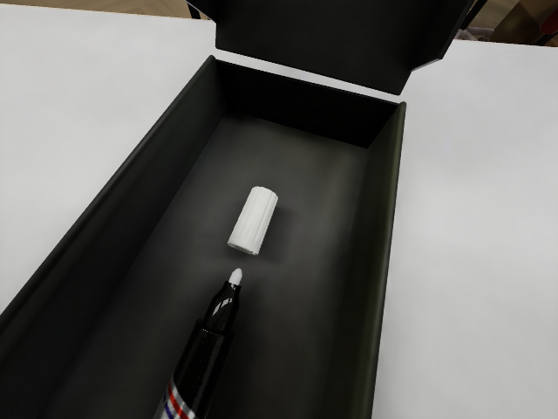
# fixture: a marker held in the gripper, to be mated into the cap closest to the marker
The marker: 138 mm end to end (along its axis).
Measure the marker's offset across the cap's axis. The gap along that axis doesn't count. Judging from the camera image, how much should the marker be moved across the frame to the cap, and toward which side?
1.8 mm toward the left
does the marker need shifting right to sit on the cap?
no
